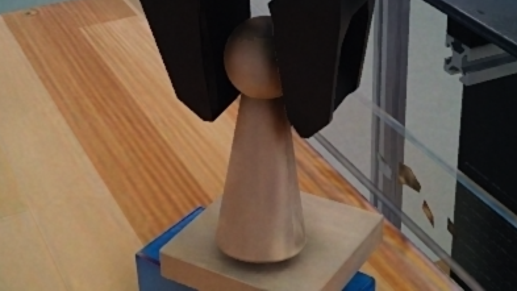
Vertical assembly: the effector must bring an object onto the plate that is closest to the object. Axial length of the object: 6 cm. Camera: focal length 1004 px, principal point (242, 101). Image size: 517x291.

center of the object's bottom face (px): (260, 240)
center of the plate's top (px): (273, 231)
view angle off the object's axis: 61°
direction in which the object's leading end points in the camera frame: [-0.01, 0.93, 0.36]
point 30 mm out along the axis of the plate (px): (269, 134)
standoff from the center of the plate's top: 3 mm
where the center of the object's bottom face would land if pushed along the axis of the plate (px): (260, 248)
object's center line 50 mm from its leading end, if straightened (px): (253, 68)
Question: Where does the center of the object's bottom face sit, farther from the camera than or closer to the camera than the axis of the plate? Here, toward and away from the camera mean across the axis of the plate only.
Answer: closer
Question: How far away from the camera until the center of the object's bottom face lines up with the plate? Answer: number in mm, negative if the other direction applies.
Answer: 7
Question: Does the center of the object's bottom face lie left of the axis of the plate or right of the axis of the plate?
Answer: left
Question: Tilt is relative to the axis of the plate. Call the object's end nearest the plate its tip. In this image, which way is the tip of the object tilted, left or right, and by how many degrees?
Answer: Left, 3 degrees
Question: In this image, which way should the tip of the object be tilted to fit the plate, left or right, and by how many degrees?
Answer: Right, 3 degrees
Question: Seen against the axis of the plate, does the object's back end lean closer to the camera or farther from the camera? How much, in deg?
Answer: farther, 7°
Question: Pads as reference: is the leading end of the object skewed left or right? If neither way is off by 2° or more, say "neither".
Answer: left
